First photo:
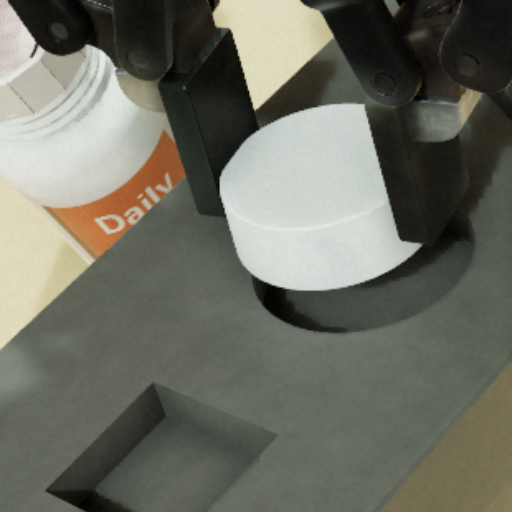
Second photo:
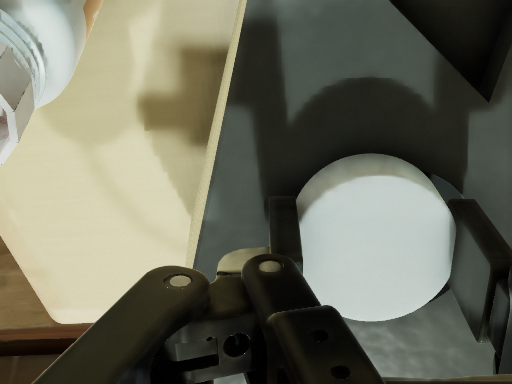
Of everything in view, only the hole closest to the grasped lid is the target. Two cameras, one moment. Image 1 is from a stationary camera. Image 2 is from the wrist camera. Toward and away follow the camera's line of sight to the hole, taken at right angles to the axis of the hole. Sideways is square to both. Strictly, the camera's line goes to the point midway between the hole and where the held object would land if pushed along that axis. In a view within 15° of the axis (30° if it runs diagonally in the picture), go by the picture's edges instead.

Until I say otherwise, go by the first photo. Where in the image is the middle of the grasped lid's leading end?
(335, 224)

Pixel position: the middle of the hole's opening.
(361, 255)

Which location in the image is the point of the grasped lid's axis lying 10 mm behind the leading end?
(326, 188)

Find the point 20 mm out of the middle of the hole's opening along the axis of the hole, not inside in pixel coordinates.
(342, 182)

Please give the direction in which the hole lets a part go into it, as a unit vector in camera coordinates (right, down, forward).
[0.29, 0.75, 0.60]

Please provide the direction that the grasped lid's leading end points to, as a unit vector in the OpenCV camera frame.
[0.28, 0.76, 0.58]

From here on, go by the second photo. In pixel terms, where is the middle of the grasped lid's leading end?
(366, 225)

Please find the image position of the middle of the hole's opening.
(393, 243)

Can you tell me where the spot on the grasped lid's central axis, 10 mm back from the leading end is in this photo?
(371, 240)

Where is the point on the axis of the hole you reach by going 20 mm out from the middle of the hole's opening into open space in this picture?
(407, 278)

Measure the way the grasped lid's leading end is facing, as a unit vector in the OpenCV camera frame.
[0.04, -0.36, 0.93]

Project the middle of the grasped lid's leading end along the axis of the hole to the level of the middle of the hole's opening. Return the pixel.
(365, 223)

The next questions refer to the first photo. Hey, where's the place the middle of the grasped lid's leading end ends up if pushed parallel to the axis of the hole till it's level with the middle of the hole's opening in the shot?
(337, 230)

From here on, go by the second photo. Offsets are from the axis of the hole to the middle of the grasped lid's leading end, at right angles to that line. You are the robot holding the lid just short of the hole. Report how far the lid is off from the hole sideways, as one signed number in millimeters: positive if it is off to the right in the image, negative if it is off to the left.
-5.7 mm

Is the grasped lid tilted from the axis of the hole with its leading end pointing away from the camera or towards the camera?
Away

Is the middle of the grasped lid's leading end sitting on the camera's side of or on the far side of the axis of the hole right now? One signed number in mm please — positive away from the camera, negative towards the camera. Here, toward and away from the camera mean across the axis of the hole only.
-9.4

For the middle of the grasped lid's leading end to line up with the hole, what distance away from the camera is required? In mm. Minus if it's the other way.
+9.4
